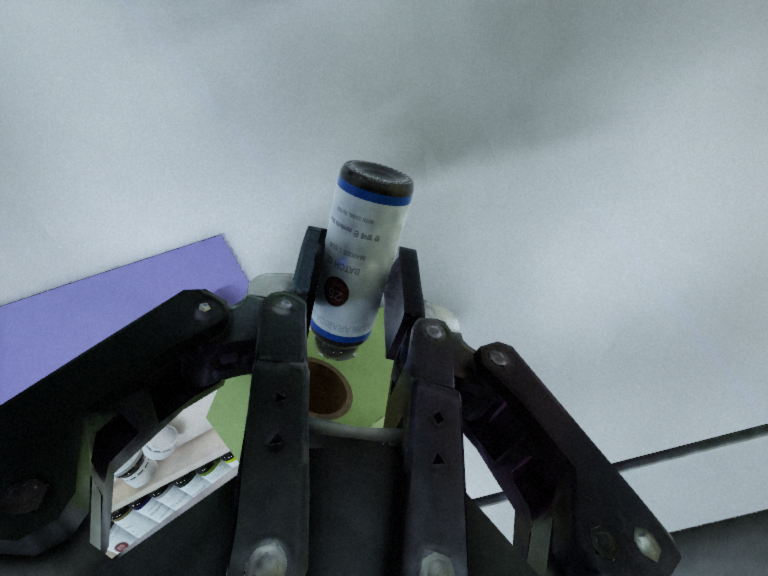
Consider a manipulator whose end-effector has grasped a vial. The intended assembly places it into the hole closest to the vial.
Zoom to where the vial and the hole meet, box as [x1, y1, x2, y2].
[150, 120, 550, 520]
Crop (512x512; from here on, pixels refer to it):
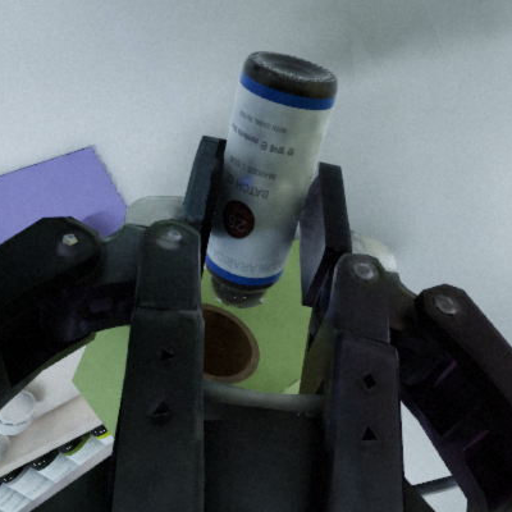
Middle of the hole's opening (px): x=212, y=340
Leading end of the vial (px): x=237, y=288
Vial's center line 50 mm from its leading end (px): x=274, y=141
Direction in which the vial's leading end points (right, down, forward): [-0.25, 0.84, 0.48]
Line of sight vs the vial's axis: 51 degrees
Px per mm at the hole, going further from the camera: 2.1

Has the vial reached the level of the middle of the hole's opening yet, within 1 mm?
No
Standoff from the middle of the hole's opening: 23.9 mm
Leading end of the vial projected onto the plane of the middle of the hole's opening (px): x=207, y=339

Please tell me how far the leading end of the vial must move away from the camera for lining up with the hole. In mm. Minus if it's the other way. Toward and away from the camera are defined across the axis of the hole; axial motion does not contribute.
0.8

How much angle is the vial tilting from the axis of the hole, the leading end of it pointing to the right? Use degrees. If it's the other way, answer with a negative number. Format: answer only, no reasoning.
12

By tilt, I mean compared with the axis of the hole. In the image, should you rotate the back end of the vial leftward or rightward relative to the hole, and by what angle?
Rightward, 12°

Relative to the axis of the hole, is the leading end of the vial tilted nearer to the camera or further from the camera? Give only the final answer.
Further
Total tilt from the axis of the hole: 13 degrees
